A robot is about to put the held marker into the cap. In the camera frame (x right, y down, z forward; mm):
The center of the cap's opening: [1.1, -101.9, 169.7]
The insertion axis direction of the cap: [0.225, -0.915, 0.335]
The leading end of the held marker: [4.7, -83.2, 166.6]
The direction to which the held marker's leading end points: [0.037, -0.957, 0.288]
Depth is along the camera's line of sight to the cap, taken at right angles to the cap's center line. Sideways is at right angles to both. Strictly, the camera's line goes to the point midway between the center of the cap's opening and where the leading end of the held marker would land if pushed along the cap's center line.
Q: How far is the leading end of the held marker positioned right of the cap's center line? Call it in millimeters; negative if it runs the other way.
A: 8.3
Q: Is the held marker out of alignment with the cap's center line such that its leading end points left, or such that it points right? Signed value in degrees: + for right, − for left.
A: -11.4
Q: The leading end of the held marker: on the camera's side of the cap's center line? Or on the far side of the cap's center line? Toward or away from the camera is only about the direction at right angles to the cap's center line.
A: Far side
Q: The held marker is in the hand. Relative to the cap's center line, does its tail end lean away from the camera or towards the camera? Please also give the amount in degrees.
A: Away, 0.8 deg
